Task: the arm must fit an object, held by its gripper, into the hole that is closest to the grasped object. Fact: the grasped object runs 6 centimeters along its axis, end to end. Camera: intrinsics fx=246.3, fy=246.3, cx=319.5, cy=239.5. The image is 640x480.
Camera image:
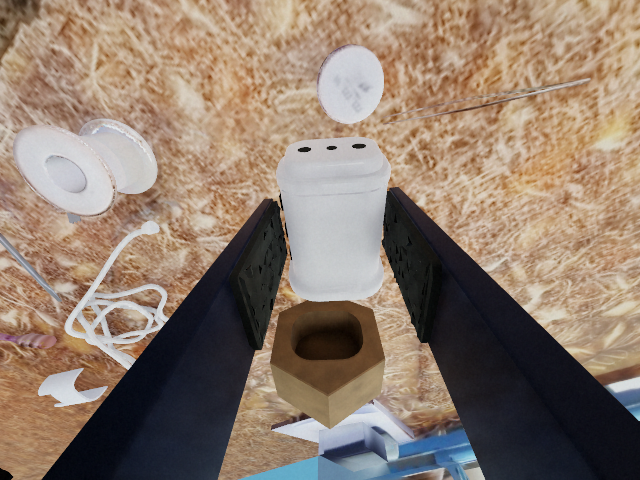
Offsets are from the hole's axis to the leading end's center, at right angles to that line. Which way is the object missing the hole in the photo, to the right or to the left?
It's missing it to the right.
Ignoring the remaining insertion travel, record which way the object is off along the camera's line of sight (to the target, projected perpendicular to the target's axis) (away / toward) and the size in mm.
Toward, 13.9 mm
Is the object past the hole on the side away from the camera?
No
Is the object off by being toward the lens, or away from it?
Toward the lens, 13.9 mm.
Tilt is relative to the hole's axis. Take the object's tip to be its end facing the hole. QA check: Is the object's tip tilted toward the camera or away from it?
The tip is tilted 9.2° away from the camera.
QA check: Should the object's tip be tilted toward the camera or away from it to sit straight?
The tip should be tilted 9.2° toward the camera.
